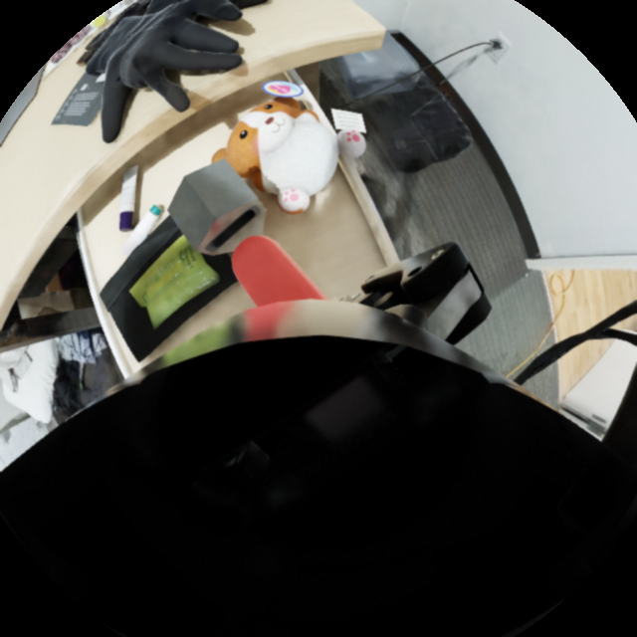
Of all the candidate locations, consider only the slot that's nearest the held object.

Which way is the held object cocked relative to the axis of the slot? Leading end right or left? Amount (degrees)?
0°

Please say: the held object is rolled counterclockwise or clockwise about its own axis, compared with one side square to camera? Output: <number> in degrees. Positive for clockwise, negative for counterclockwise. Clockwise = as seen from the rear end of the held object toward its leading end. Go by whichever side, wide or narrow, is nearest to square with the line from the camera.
-23

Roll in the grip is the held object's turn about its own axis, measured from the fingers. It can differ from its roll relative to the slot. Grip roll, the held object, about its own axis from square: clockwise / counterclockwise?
Counterclockwise

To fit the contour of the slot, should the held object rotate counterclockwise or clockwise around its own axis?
Clockwise

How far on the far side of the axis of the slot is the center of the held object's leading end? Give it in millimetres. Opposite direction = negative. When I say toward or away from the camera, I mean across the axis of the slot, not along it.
+2.5
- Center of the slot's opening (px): [233, 229]
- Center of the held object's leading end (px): [243, 243]
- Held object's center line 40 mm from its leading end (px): [279, 289]
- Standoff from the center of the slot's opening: 11.9 mm
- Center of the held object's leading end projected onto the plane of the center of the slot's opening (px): [233, 230]
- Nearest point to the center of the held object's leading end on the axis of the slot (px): [243, 242]
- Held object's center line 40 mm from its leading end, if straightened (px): [279, 289]
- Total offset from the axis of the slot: 2.5 mm
